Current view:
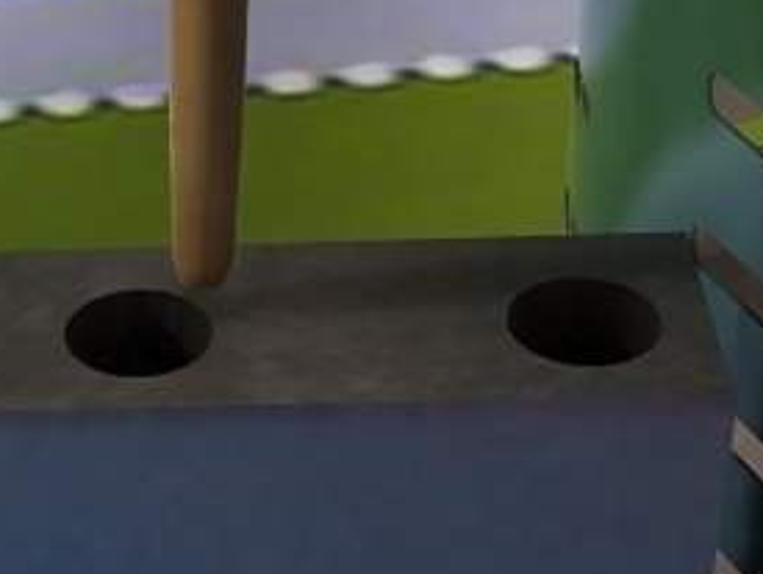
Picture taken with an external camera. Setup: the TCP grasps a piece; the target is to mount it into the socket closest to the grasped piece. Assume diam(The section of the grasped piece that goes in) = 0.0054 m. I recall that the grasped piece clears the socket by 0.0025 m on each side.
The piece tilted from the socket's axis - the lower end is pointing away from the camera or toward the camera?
Toward
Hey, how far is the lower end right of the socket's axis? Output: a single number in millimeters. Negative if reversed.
4.6
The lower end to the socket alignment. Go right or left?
Left
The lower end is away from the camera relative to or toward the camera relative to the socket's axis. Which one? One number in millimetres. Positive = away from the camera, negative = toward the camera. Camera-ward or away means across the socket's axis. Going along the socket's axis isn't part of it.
3.4
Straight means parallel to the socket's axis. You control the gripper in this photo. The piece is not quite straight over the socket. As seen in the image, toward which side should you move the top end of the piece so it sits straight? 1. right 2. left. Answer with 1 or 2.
2
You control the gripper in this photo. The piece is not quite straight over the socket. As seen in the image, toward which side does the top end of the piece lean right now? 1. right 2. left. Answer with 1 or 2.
1
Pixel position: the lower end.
[203, 286]
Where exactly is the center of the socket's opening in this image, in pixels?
[138, 332]
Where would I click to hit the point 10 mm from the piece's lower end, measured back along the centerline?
[206, 161]
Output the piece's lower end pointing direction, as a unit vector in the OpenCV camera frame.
[0.04, 0.85, 0.52]
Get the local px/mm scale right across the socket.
14.2
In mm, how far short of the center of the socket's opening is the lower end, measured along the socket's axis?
1.5 mm
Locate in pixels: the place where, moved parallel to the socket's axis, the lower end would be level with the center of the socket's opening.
[203, 303]
